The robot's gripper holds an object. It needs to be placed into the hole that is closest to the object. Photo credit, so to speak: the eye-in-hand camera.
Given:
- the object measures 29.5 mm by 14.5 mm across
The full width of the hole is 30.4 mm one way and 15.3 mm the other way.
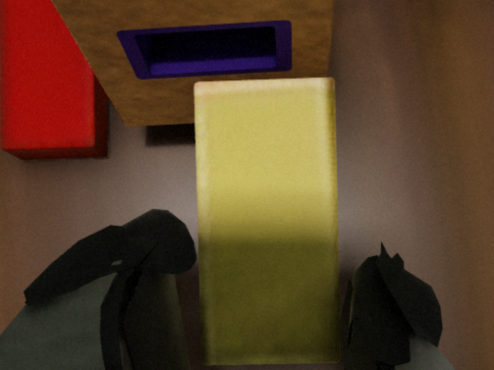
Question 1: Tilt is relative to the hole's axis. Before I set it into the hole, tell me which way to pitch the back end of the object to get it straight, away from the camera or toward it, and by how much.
Toward the camera by 16°

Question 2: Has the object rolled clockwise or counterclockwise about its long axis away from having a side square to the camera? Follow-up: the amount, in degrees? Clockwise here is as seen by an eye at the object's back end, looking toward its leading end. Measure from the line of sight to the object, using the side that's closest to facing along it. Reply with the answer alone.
Counterclockwise, 1 degree

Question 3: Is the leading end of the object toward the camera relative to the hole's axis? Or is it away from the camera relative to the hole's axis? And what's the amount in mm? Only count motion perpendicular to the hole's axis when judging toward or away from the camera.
Toward, 1 mm

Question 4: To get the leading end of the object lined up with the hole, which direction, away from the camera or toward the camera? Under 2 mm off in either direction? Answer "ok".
ok
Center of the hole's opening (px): [208, 51]
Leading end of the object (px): [264, 87]
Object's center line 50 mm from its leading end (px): [270, 314]
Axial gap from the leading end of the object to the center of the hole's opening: 10 mm
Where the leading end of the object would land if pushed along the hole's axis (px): [263, 47]
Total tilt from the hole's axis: 16 degrees
